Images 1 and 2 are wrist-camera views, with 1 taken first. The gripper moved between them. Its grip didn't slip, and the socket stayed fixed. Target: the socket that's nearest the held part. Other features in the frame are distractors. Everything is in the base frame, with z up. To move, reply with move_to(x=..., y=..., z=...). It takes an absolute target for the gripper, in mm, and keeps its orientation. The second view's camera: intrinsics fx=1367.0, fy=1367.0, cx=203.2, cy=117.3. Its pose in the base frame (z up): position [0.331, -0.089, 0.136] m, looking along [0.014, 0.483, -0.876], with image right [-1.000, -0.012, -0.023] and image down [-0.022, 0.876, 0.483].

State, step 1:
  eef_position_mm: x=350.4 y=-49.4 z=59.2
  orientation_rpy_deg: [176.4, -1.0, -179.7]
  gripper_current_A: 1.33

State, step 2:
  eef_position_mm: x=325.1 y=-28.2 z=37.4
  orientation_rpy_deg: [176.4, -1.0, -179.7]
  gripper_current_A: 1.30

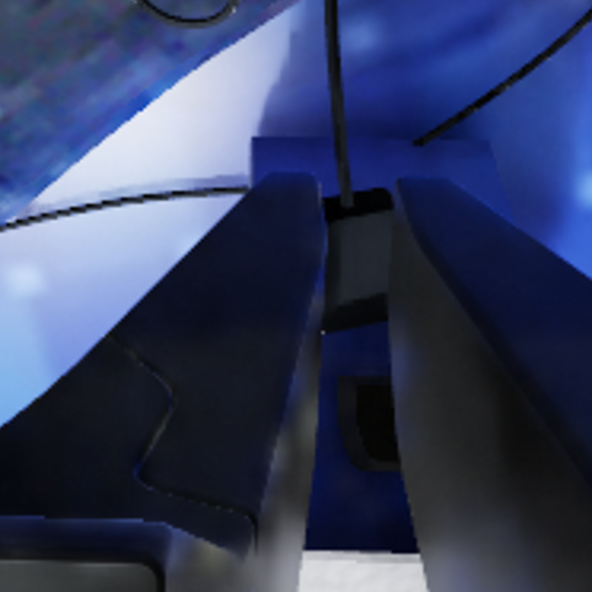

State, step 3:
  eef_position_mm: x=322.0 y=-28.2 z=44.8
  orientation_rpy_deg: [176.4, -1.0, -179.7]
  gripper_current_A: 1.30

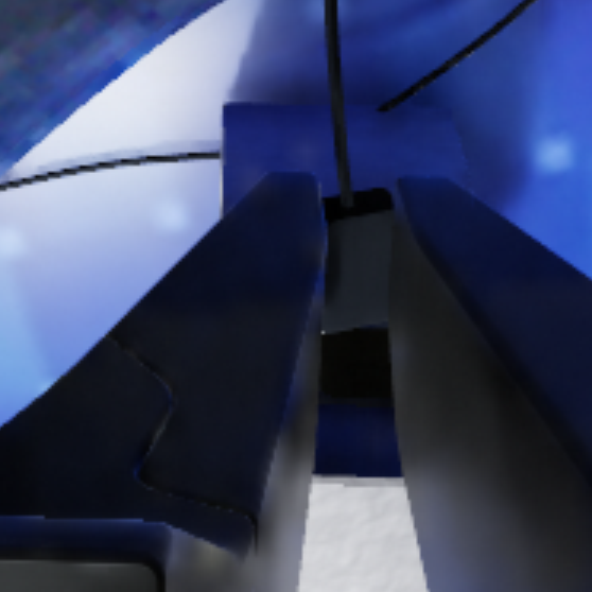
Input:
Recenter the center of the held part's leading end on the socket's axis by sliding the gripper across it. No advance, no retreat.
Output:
move_to(x=318.3, y=-28.2, z=43.6)
